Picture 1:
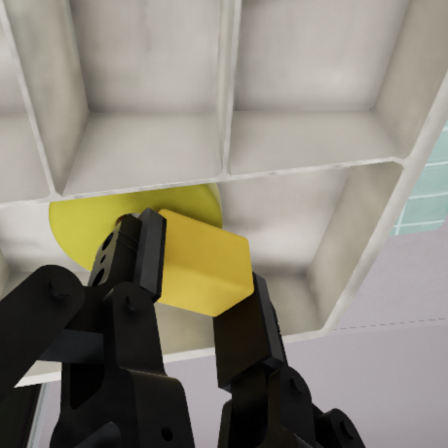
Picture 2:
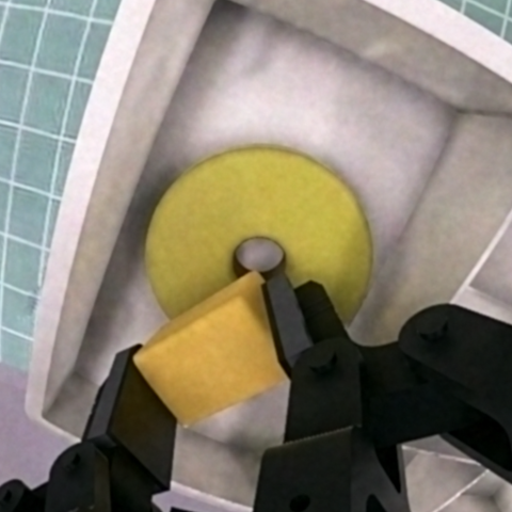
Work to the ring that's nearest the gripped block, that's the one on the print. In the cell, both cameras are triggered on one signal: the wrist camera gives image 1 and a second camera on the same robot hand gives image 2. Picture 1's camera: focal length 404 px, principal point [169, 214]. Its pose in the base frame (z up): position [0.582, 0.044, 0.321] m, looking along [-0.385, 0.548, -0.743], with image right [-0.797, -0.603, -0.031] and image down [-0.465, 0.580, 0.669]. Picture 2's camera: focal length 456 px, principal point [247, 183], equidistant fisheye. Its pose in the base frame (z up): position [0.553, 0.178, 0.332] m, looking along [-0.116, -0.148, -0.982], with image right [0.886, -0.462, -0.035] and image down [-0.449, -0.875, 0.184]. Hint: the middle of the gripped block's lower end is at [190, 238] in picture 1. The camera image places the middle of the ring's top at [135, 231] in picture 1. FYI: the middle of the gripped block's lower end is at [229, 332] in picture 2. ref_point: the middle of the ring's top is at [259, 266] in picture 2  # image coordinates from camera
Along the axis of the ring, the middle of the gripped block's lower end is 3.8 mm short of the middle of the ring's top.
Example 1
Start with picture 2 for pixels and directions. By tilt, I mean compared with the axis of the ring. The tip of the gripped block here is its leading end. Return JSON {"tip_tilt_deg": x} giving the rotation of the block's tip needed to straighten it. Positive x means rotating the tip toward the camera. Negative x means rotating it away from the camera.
{"tip_tilt_deg": 3}
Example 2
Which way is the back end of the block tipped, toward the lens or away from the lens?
Toward the lens
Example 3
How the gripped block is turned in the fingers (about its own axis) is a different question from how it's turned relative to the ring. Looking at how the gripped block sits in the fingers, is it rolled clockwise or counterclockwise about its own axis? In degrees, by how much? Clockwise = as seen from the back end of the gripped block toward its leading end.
counterclockwise, 7°
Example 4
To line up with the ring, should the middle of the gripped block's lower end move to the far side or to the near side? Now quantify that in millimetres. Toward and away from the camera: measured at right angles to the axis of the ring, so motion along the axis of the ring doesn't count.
near side, 19.6 mm
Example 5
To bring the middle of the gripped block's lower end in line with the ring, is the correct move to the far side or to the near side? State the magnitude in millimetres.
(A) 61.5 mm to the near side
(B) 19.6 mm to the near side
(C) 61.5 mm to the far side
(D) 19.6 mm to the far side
B
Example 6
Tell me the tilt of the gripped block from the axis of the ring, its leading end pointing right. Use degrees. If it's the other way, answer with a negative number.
9
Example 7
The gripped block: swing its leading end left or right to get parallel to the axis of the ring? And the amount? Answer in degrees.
left, 9°
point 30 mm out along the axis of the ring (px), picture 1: [126, 297]
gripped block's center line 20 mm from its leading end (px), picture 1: [190, 288]
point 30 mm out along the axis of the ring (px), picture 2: [257, 316]
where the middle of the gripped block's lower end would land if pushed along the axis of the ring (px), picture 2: [230, 326]
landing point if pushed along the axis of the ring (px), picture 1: [190, 231]
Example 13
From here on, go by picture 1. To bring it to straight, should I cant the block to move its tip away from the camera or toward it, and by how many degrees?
Tip away from the camera, 10°
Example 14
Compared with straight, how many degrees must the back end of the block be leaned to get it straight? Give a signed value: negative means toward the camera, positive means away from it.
-10°
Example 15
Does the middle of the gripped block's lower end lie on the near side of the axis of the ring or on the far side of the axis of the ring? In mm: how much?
near side, 2.0 mm
